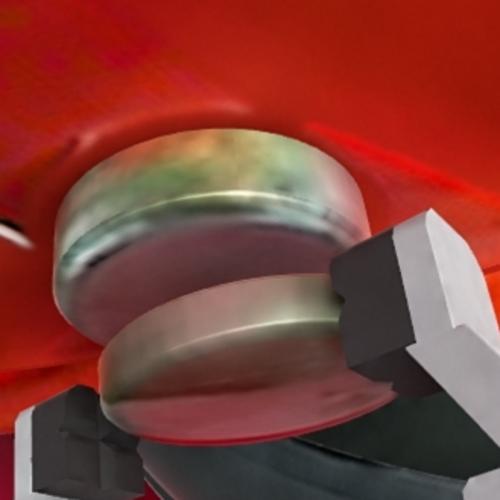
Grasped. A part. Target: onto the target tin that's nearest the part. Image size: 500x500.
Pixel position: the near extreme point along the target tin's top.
(201, 197)

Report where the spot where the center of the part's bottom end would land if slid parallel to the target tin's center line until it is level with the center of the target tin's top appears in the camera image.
(253, 291)

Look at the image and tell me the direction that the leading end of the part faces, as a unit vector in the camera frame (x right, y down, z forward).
[-0.15, -0.91, 0.38]

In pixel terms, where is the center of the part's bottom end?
(260, 350)

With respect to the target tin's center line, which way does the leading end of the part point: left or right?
left

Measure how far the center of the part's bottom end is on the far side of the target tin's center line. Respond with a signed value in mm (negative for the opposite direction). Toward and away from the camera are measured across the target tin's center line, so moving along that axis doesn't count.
-0.4

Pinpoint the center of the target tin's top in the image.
(216, 296)

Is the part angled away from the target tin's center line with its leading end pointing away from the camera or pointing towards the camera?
towards

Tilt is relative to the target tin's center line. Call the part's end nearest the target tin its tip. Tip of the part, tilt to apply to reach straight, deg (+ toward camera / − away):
-3°

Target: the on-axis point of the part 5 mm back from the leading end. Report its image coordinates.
(265, 378)

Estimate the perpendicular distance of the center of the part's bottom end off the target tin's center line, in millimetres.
6.4
